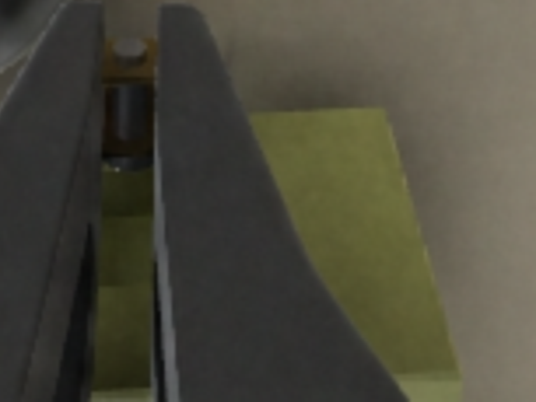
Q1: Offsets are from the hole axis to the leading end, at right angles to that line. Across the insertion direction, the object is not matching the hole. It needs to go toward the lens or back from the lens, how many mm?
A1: Back from the lens, 3 mm.
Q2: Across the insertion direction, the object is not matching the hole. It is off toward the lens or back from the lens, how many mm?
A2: Toward the lens, 3 mm.
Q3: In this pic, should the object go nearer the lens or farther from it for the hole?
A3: Farther
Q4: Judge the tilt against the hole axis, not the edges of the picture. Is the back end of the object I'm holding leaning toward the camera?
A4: No.
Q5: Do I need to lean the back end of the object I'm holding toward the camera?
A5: Yes.
